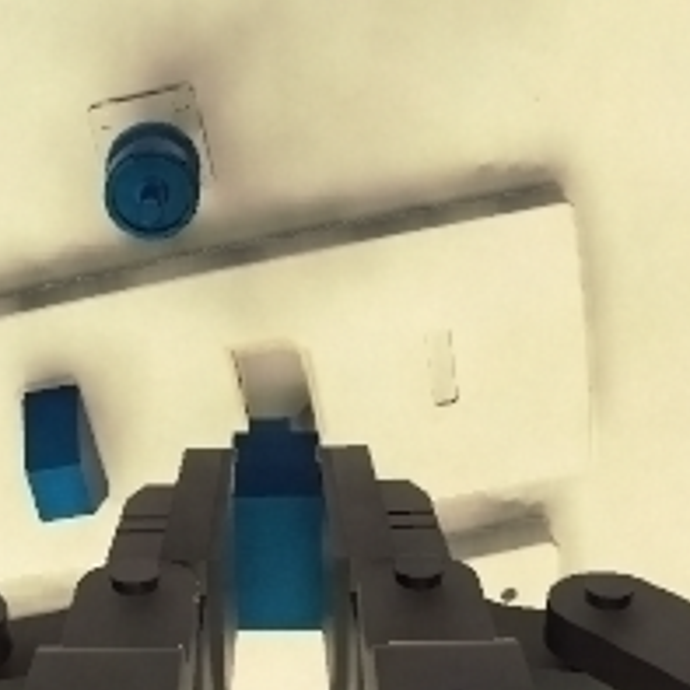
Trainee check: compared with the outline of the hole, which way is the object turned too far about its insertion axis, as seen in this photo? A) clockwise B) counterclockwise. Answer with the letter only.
A
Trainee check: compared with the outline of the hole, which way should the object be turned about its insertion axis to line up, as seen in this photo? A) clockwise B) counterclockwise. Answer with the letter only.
B
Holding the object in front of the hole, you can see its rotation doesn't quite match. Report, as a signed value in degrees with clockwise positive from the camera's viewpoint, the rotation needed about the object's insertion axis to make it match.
-10 degrees
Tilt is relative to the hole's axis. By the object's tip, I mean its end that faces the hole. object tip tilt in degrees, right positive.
4
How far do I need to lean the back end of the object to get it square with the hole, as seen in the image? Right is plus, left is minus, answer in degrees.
4°
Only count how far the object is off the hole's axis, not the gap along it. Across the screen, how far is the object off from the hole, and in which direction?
1.9 mm to the left
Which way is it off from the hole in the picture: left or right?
Left
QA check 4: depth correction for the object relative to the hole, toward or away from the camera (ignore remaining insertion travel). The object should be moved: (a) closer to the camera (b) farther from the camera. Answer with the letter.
b
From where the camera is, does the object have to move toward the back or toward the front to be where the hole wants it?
back
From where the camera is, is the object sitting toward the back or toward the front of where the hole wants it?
front
